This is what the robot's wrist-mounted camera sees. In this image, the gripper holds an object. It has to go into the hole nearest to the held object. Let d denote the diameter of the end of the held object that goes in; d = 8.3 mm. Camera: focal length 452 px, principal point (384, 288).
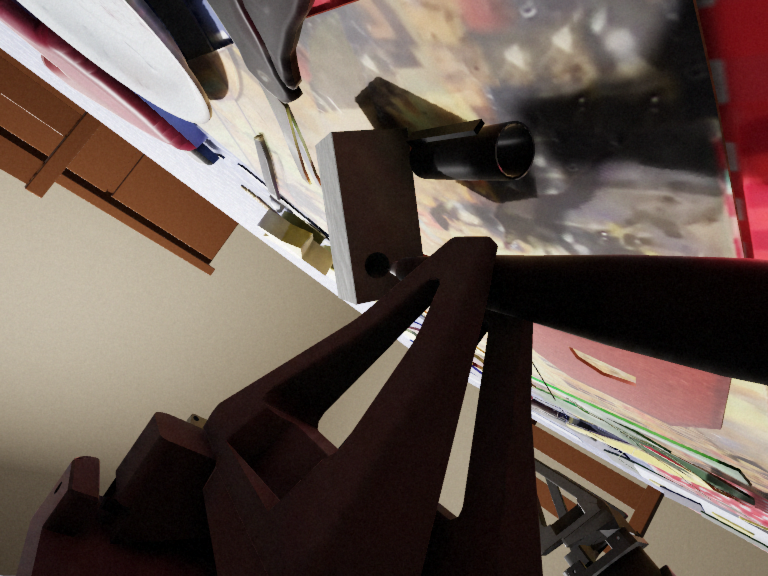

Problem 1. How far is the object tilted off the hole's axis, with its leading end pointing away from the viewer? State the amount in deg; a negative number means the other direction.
-7

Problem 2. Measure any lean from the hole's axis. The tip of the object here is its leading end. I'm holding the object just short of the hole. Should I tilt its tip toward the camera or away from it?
Away from the camera.

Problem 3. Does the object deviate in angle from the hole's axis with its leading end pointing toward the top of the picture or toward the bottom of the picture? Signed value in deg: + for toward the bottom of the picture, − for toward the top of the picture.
-1

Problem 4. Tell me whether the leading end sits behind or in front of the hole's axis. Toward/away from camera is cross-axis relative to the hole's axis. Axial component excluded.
Behind

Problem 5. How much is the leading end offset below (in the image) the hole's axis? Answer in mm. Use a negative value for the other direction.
0.1

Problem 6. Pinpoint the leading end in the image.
(387, 266)

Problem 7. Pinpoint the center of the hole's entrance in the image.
(377, 265)

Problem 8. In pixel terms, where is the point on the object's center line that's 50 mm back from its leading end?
(486, 281)

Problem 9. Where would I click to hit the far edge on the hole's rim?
(389, 266)

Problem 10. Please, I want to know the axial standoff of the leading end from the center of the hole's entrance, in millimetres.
2.3 mm

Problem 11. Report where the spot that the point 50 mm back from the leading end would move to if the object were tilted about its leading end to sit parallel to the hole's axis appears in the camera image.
(466, 276)

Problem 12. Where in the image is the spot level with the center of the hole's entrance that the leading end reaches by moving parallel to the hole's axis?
(385, 266)
